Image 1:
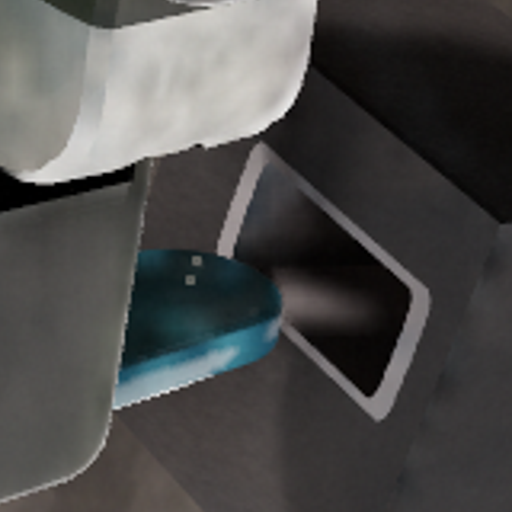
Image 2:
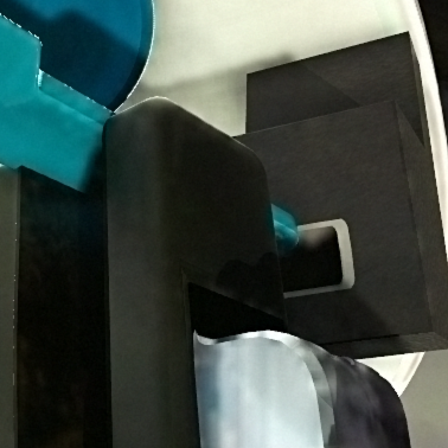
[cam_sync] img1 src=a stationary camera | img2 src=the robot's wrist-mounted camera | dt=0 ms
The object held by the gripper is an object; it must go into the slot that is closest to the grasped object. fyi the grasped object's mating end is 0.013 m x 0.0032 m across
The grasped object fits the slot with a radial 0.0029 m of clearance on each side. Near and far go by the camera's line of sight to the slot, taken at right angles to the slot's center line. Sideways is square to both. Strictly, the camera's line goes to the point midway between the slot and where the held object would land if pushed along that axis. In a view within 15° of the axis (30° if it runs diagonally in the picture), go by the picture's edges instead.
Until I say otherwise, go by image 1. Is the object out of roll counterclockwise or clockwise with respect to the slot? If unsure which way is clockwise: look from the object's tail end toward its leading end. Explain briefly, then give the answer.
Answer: Across its leading end, its midline runs from (250, 306) to (256, 265)
Matched to the slot, that would run from (248, 305) to (258, 266)
So it's rolled about 7° counterclockwise
Answer: counterclockwise
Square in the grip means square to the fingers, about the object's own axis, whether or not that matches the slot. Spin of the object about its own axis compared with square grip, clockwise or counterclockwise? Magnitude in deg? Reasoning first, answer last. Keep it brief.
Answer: Across its leading end, its midline runs from (250, 306) to (256, 265)
Square in the fingers, that would run from (250, 306) to (257, 266)
So it's rolled about 2° counterclockwise
Answer: counterclockwise, 2 degrees
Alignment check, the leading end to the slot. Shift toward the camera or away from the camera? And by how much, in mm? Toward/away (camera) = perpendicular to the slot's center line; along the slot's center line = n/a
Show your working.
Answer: Image 1: leading end at (253, 286), slot at (317, 278)
Image 2: leading end at (276, 249), slot at (280, 263)
Let g be the gap along the axis, d the offset away from image 1's camera, and s the offset downward in image 1
s ≈ 0.5 mm
In image 1 it looks 4.5 mm out along the axis: 0.77 g + 0.64 d = 4.5
In image 2 it looks -1.6 mm across the axis (down is positive): -0.92 d - 0.39 s = -1.6
Solving: g = 4.6 mm, d = 1.5 mm
Answer: toward, 1.5 mm
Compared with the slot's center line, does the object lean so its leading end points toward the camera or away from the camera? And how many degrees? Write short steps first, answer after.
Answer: If it were straight, the object would be seen about 52° from end-on
It's seen about 47° from end-on
Its tail end leans 52 - 47 = 5° toward the camera, so its leading end points away from the camera
Answer: away, 5 degrees
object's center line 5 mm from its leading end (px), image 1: (203, 302)
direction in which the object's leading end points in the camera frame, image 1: [0.73, -0.22, 0.65]
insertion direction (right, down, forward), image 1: [0.82, -0.01, 0.57]
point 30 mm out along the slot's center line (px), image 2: (198, 221)
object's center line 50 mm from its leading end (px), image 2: (22, 121)
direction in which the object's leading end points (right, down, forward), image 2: [0.59, 0.34, 0.73]
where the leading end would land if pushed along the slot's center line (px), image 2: (286, 254)
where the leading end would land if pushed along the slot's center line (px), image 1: (303, 284)
